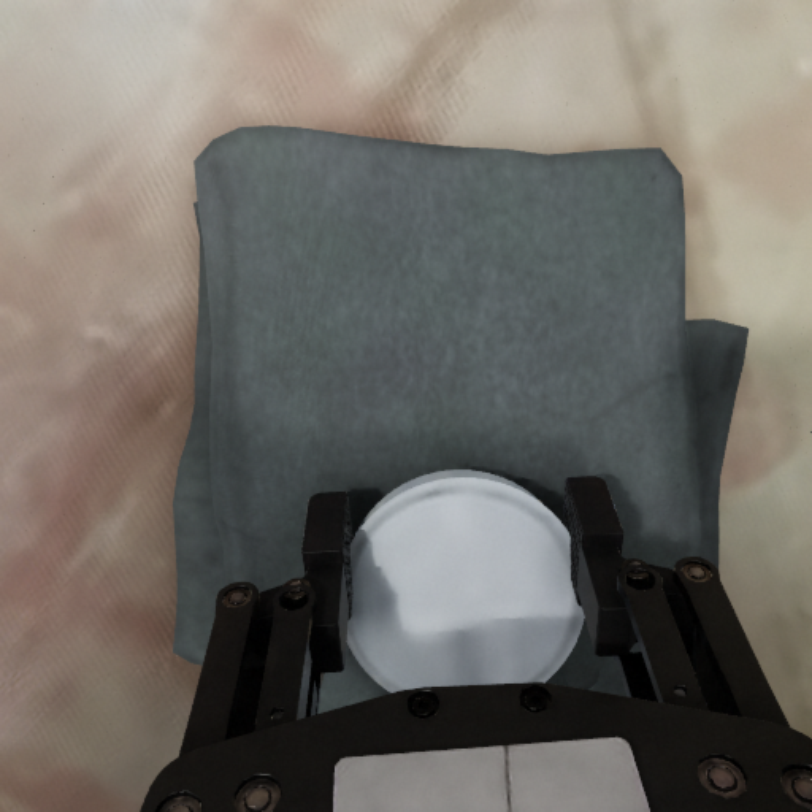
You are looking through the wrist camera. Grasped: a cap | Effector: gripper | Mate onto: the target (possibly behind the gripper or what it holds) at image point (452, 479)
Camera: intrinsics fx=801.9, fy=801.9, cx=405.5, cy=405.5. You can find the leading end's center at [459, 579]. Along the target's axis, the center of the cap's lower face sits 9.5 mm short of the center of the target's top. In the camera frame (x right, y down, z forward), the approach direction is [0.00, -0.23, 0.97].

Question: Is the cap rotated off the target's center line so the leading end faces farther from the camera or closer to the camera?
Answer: Farther

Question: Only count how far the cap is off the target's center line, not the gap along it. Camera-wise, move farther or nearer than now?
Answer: Nearer

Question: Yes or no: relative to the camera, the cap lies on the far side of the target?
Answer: Yes

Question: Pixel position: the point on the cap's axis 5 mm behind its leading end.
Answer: [460, 588]

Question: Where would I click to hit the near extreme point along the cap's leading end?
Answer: [441, 470]

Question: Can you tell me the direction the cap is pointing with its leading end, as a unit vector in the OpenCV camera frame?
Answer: [0.00, -0.18, 0.98]

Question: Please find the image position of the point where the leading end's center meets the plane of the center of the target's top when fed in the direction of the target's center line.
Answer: [456, 561]

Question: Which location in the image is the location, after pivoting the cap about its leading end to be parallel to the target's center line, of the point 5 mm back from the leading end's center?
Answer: [460, 590]
